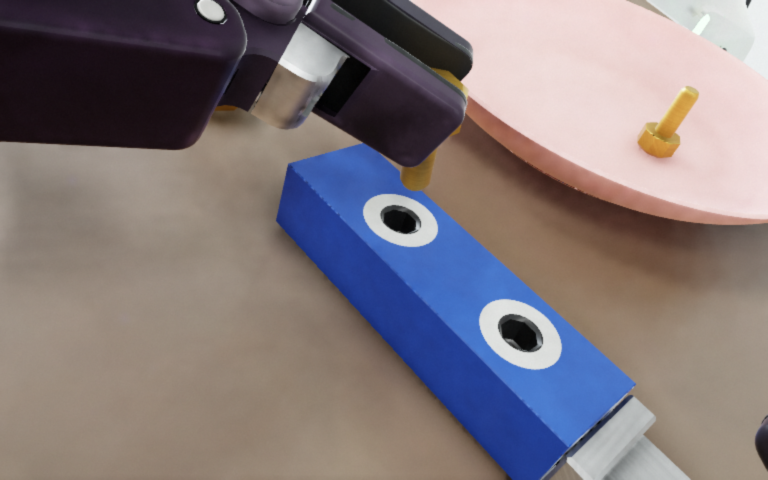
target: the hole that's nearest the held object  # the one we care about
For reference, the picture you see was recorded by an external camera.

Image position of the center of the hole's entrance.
[401, 219]

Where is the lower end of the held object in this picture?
[414, 183]

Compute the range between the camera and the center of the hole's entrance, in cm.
17.1 cm

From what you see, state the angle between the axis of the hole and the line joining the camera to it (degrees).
52°

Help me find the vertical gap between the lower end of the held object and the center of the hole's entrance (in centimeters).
1.24 cm

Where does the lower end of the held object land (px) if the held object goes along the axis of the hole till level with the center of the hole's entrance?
[400, 218]

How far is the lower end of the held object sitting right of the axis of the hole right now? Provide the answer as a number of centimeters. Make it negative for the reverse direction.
-0.02

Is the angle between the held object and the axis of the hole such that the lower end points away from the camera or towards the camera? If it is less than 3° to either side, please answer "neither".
Away

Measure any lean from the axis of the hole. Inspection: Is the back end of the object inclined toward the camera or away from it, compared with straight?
The back end is inclined 11° toward the camera.

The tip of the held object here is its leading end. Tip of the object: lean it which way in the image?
Left

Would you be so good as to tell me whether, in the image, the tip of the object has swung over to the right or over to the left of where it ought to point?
It has swung 7° over to the right.
